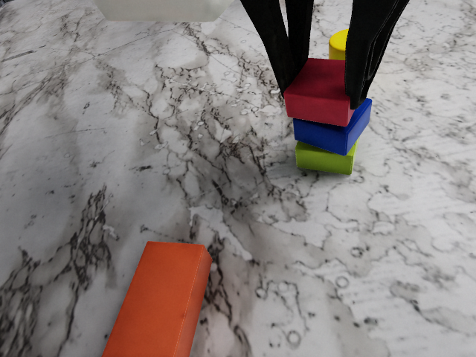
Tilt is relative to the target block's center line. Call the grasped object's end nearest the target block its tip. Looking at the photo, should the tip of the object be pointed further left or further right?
It should be pointed further left.

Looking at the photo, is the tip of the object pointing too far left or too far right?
It's pointing too far right.

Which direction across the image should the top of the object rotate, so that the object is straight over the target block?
Right

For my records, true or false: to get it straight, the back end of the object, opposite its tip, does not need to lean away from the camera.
False

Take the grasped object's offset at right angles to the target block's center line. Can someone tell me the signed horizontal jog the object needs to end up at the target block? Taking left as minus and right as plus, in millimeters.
+3.1 mm

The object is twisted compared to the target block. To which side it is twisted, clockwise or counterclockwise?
Counterclockwise

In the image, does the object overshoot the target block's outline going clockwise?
No.

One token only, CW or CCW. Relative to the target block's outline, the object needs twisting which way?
CW
